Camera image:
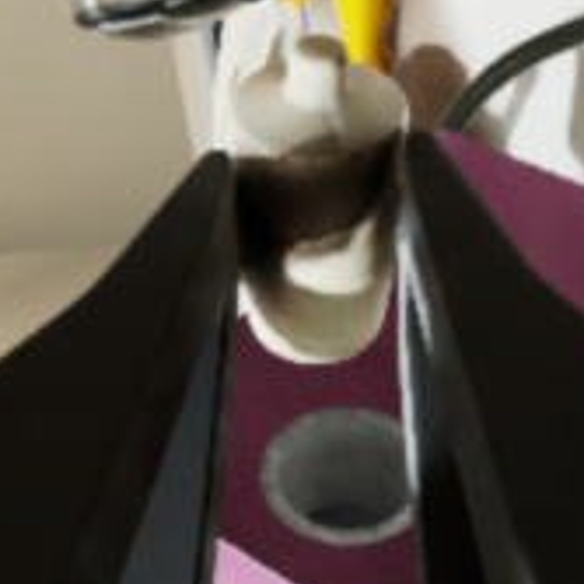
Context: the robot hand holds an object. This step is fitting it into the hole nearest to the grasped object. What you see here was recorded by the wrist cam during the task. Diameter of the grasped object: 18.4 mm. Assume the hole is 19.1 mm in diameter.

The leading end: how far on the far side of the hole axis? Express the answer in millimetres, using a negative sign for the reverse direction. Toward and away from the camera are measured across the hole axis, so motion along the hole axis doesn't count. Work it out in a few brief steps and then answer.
Leading end at (315, 317), hole at (347, 473)
Gap along the axis ≈ 30.4 mm
Pushed straight in, it lands at (313, 461)
Its miss has a component of 10.0 px to the far side
Scale that way ≈ 5.78 px/mm
Offset = 10.0 / 5.78 = 1.7 mm
Final answer: 1.7
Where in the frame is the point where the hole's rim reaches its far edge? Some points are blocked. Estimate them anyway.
(348, 418)
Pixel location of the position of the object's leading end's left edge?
(248, 315)
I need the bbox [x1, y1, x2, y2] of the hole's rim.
[276, 418, 419, 531]
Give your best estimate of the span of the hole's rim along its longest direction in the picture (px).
143 px
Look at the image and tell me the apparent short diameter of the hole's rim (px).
111 px
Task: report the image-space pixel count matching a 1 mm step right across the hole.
7.4
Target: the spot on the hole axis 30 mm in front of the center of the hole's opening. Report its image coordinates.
(354, 332)
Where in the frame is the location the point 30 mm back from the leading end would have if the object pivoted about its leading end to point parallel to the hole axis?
(318, 119)
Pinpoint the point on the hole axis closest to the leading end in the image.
(354, 329)
